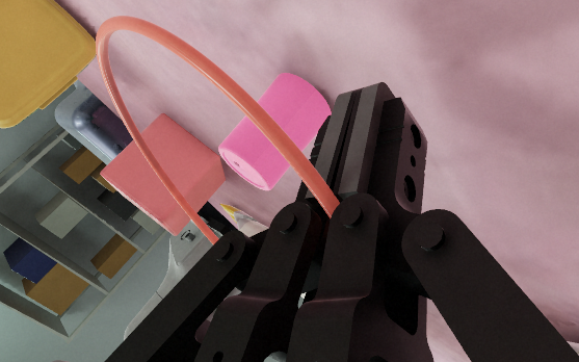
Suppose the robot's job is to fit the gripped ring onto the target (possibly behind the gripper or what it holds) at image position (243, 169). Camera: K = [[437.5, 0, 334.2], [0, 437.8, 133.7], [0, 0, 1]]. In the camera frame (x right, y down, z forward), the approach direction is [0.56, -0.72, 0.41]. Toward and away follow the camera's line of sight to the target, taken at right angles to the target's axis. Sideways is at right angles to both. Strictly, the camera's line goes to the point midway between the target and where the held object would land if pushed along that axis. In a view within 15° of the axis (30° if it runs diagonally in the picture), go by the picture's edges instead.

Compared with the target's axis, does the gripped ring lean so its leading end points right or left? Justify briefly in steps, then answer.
Leading end at [233, 199]
10 mm back along its center line: [211, 217]
If it were straight, that would be at [215, 221]
The difference has a component of 4.8 px left
At about 2.81 px/mm, that's 4.8 / 2.81 = 1.7 mm
Its back end leans asin(1.7 / 10) = 10° that way, so its leading end points right
Answer: right
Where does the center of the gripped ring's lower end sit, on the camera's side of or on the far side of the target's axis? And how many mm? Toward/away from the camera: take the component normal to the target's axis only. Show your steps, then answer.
Leading end at [233, 199], target at [243, 169]
Gap along the axis ≈ 14.4 mm
Pushed straight on, it lands at [258, 170]
Its miss has a component of 8.9 px towards the camera
Scale that way ≈ 0.61 px/mm
Offset = 8.9 / 0.61 = 14.6 mm
Answer: camera's side, 14.6 mm
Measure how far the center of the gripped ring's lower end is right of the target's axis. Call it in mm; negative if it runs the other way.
+4.5
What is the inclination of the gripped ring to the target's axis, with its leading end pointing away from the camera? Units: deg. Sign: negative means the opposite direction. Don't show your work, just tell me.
+5
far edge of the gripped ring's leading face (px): [206, 225]
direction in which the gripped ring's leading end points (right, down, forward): [0.65, -0.57, 0.50]
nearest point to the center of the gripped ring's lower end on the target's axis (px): [220, 196]
